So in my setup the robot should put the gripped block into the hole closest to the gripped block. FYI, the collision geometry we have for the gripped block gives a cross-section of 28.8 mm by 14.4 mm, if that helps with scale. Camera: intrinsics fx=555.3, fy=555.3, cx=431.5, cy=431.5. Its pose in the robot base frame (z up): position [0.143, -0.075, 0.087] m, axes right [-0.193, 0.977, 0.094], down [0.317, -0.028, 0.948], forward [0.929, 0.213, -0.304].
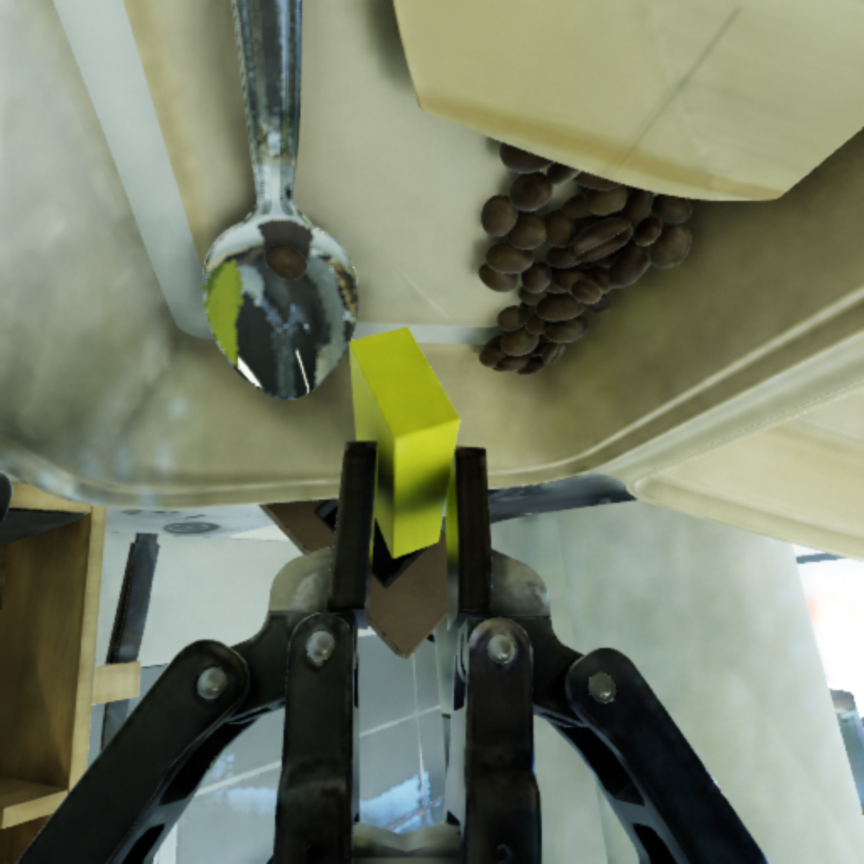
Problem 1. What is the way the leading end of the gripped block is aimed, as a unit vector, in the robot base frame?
[0.95, 0.09, 0.30]

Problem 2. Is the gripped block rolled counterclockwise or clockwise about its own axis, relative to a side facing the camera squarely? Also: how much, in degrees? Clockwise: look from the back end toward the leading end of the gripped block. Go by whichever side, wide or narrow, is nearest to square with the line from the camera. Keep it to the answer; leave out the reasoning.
23° counterclockwise

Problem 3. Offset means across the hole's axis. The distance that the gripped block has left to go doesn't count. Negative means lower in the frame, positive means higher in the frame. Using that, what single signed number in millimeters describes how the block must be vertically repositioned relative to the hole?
-1.5 mm

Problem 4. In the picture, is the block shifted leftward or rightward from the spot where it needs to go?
It's shifted rightward.

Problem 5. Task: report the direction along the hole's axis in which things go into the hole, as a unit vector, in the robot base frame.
[1.00, 0.00, 0.00]

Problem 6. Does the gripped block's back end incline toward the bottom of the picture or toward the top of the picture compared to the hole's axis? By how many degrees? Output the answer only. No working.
17° up

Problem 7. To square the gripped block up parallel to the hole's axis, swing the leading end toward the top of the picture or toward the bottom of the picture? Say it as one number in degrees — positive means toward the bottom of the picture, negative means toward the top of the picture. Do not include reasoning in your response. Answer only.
-17

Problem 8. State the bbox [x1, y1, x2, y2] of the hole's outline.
[317, 475, 424, 584]

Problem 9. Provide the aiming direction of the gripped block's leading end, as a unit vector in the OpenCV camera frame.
[-0.07, 0.58, 0.81]

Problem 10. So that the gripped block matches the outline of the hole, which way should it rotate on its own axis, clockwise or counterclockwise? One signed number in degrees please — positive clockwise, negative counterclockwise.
-24

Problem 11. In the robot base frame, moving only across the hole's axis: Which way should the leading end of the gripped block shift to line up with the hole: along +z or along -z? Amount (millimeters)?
1.1 mm +z

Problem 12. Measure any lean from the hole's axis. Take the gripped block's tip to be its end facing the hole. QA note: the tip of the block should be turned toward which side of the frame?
Left

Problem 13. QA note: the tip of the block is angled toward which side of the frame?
Right

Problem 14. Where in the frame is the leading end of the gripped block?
(397, 508)

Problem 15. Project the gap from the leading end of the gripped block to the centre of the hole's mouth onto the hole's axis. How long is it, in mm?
Can't tell exactly from nearly end-on: roughly 12 to 32 mm. A look from the side would help.

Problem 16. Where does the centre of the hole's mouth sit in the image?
(371, 528)

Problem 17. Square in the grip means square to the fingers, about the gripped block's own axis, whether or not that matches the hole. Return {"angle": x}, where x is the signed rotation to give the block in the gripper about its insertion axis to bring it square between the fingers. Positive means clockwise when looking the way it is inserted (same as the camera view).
{"angle": 23}

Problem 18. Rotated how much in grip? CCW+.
+23°

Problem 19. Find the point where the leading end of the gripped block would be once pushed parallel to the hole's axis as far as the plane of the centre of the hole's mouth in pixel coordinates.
(386, 524)

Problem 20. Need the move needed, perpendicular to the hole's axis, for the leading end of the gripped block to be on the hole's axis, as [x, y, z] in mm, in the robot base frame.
[0.0, -5.2, 1.1]
